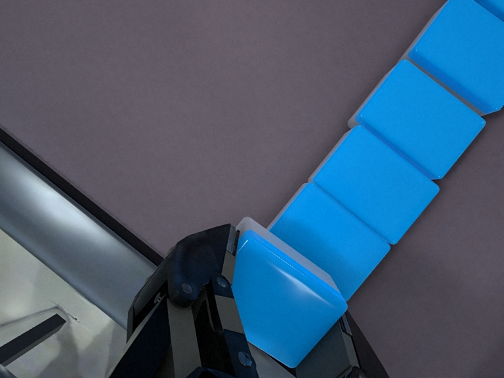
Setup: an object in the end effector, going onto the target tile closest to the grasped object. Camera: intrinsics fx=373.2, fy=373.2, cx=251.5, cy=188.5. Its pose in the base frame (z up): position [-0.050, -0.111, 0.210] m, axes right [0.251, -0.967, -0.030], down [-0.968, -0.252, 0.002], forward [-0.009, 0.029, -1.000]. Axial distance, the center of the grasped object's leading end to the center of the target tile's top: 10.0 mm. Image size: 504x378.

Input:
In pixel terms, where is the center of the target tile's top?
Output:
(328, 242)
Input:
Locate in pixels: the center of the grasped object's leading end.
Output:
(265, 275)
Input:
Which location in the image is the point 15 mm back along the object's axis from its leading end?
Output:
(269, 292)
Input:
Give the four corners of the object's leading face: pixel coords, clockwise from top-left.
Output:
(245, 213), (332, 276), (283, 332), (197, 275)
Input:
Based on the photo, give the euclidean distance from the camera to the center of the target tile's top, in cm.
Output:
18.7 cm
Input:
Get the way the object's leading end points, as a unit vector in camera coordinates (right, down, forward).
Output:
[-0.07, -0.23, 0.97]
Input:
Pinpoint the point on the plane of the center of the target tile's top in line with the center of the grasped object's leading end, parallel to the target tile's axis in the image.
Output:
(265, 270)
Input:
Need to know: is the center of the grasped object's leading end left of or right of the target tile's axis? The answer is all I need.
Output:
Left
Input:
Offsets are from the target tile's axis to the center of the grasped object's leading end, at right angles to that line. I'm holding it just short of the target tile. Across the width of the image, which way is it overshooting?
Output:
To the left.
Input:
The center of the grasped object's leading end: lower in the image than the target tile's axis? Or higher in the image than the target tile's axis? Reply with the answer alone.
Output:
Lower
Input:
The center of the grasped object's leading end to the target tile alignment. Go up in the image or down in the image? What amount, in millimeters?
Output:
14 mm up
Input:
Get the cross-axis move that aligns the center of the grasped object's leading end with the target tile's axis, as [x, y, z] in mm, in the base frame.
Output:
[21.2, -26.0, 0.0]
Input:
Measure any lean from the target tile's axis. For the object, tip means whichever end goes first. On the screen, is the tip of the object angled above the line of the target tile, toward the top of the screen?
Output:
Yes
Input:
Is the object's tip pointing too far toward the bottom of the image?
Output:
No
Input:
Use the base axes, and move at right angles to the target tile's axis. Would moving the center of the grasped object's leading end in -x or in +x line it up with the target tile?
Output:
+x
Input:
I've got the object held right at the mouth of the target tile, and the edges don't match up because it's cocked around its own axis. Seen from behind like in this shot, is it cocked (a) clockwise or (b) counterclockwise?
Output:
b
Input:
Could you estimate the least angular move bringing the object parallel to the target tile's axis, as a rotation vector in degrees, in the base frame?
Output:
[-9, 12, 0]
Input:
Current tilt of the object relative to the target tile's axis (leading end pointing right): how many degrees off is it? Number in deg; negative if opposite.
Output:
-6
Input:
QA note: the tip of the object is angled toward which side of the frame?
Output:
Left
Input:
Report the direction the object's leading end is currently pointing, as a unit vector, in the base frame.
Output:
[0.20, 0.15, -0.97]
